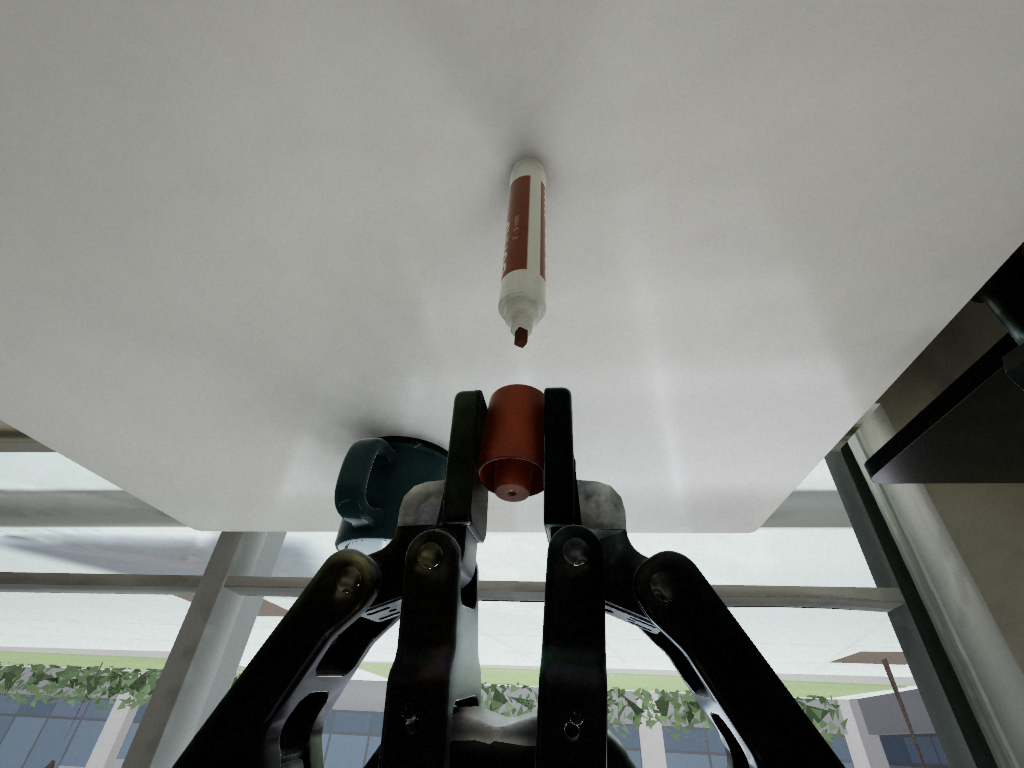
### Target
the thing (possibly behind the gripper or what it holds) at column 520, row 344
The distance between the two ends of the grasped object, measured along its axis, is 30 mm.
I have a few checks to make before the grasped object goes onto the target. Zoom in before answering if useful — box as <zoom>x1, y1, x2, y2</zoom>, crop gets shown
<zoom>390, 270, 650, 530</zoom>
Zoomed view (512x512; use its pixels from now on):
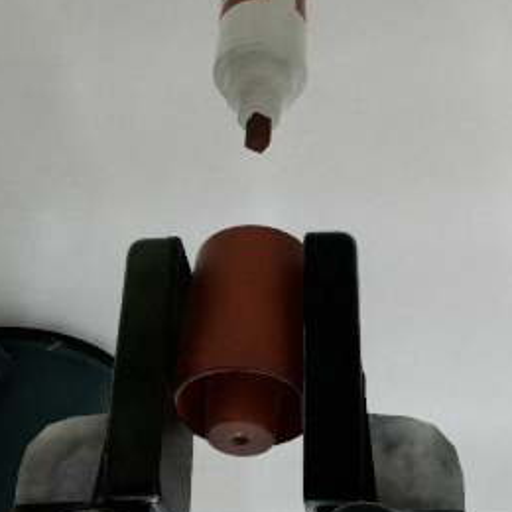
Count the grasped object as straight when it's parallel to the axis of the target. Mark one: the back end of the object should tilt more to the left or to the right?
right
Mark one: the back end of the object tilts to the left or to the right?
left
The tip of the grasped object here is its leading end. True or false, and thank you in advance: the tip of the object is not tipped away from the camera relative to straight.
False
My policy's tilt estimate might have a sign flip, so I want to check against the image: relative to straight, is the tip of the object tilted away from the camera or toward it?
The tip is tilted away from the camera.
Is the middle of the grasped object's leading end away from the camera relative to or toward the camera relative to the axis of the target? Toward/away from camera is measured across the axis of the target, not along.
Toward
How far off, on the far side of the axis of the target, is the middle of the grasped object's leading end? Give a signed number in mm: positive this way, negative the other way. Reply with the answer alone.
-5.3
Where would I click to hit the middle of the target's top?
(257, 146)
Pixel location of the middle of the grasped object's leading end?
(255, 265)
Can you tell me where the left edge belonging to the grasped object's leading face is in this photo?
(195, 261)
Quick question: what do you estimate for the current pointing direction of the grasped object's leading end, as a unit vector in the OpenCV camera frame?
[0.08, -0.71, 0.70]
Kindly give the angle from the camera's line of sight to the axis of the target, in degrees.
48
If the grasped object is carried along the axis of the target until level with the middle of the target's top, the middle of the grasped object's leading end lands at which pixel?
(260, 125)
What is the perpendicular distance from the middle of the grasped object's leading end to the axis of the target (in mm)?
5.3
